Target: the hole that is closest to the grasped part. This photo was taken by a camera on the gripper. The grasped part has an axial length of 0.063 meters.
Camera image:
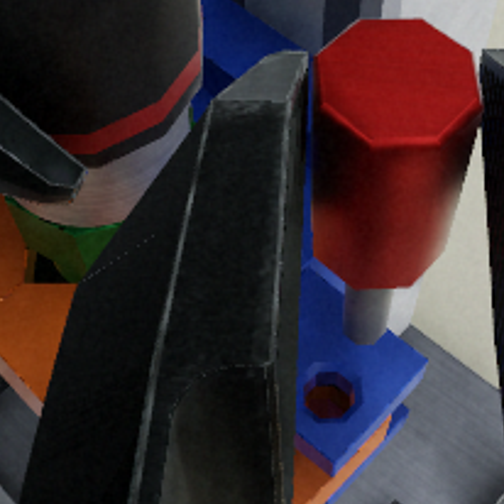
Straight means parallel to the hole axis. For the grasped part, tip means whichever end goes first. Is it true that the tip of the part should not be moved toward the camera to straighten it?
No
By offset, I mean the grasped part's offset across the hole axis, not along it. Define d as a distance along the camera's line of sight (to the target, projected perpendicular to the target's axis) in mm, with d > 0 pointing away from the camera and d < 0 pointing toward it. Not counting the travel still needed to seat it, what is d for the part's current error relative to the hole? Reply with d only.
7.7
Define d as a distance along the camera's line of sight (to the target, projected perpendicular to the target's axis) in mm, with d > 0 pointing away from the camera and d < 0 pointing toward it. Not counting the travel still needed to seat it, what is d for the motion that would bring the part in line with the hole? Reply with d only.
-7.7
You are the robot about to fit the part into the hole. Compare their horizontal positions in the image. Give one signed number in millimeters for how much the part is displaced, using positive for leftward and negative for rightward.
-3.4 mm
